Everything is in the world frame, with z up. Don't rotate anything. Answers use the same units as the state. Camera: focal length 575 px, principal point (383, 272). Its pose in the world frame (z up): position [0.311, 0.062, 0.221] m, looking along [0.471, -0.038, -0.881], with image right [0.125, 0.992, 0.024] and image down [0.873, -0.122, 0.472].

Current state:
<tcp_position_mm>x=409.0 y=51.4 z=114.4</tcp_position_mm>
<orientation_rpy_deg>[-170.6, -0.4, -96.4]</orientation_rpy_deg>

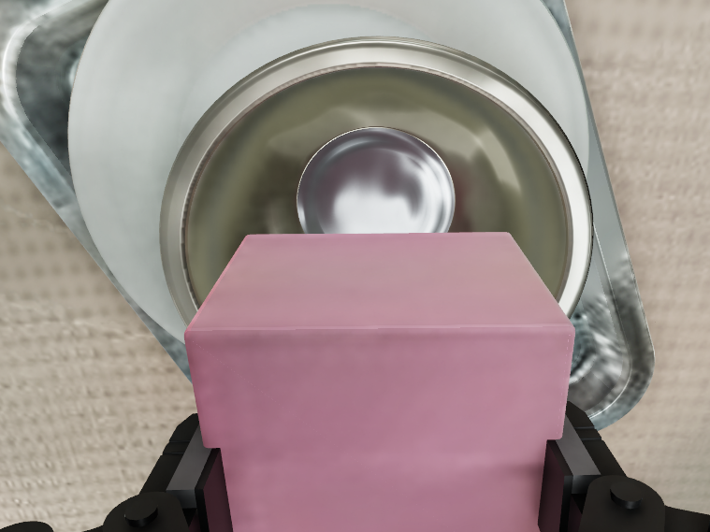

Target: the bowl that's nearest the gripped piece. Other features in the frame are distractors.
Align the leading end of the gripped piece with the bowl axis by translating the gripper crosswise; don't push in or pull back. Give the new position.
x=395.6 y=52.6 z=114.4

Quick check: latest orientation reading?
[-170.6, -0.4, -96.4]
